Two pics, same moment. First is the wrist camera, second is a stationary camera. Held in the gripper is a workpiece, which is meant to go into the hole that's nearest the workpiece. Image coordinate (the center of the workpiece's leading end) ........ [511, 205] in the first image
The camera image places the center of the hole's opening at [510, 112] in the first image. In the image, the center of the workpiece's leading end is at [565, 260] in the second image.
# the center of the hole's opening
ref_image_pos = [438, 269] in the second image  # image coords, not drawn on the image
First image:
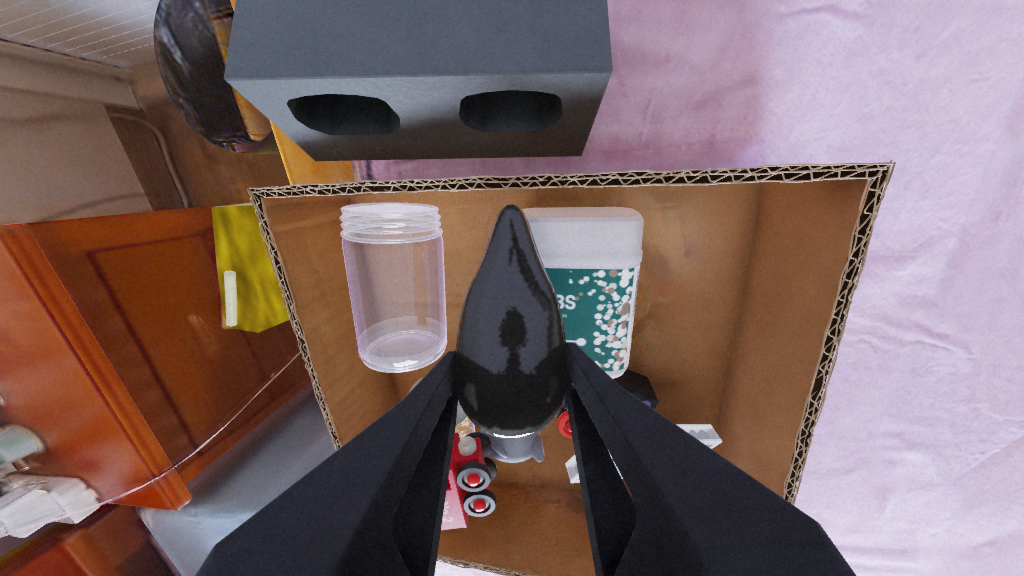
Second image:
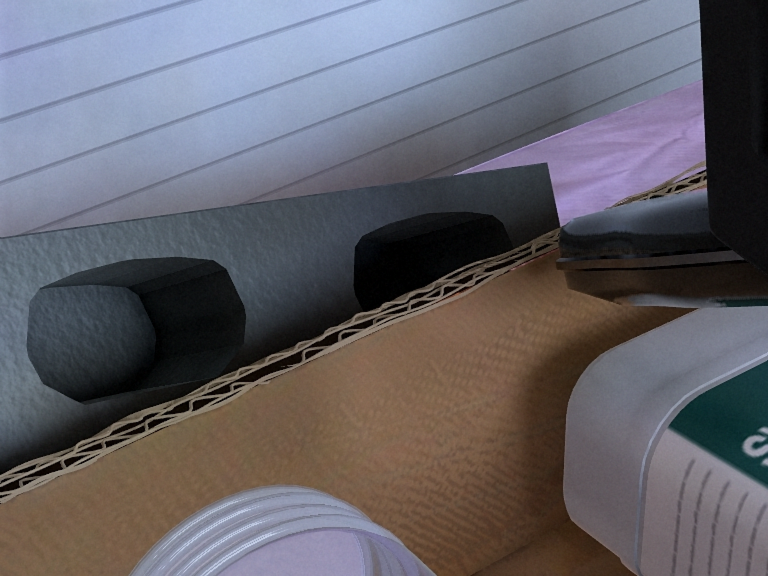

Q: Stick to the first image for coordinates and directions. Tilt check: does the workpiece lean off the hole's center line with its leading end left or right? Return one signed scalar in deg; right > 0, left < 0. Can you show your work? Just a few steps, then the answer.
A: Leading end at [511, 205]
50 mm back along its center line: [511, 335]
If it were straight, that would be at [513, 335]
The difference has a component of 2.4 px left
At about 2.73 px/mm, that's 2.4 / 2.73 = 0.9 mm
Its rear end leans asin(0.9 / 50) = 1° that way, so its leading end points right
So: +1
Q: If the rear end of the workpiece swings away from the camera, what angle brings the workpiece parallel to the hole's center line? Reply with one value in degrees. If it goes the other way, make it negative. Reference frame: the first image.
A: -4
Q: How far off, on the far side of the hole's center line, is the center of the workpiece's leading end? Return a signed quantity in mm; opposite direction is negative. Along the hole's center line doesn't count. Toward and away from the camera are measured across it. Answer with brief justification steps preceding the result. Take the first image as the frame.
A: The first image: leading end at [511, 205], hole at [510, 112]
The second image: leading end at [565, 260], hole at [438, 269]
Let g be the gap along the axis, d the offset away from the first image's camera, and s the offset to the right in the first image
s ≈ -0.3 mm
In the first image it looks 31.3 mm out along the axis: 0.78 g + 0.62 d = 31.3
In the second image it looks 3.6 mm across the axis (down is positive): 1.0 d + 0.04 s = 3.6
Solving: g = 37.3 mm, d = 3.6 mm
So: +3.6
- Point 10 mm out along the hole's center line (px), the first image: [511, 135]
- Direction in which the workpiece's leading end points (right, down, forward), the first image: [0.00, -1.00, 0.09]
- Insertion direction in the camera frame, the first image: [-0.01, -0.99, 0.17]
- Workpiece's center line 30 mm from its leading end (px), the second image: [691, 247]
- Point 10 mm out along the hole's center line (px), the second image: [469, 262]
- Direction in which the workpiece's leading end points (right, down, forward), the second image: [-0.56, 0.06, 0.83]
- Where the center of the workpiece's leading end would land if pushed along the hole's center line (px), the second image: [441, 288]
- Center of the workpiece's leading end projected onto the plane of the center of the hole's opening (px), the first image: [510, 119]
